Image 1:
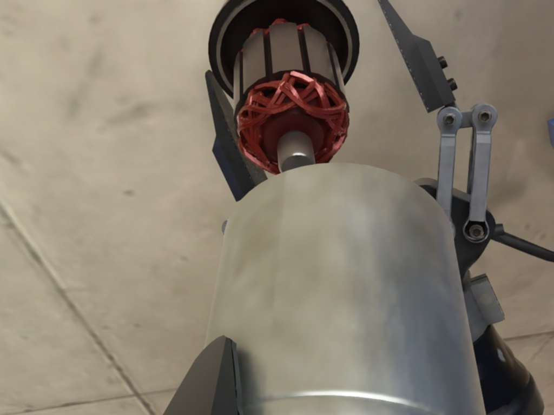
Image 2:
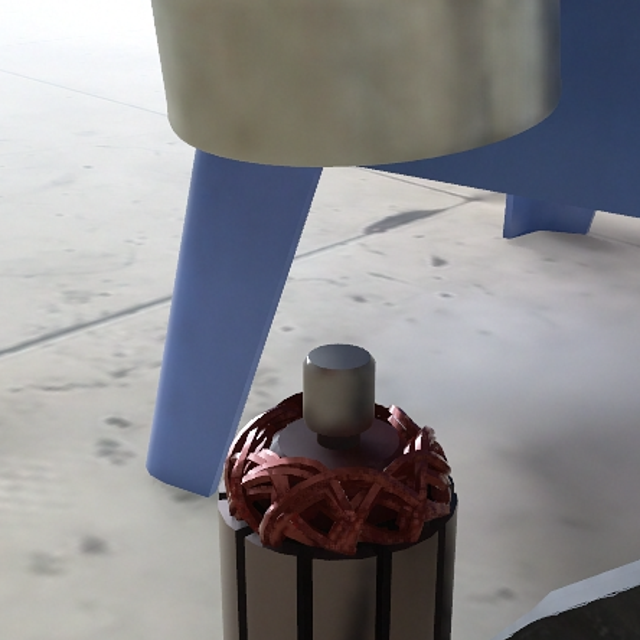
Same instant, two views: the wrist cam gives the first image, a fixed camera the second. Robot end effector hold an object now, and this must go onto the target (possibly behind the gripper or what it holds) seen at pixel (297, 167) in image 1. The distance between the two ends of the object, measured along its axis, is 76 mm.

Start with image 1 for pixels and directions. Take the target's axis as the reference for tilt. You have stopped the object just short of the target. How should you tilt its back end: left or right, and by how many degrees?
Right, 7°

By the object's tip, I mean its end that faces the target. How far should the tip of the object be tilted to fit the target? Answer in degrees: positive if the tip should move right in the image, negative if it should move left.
-7°

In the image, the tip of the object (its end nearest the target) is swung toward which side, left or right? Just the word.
right

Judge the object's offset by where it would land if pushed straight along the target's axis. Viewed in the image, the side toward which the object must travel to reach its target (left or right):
Left

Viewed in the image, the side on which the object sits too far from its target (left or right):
Right

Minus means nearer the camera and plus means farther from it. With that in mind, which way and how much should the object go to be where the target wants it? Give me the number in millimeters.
+2.9 mm
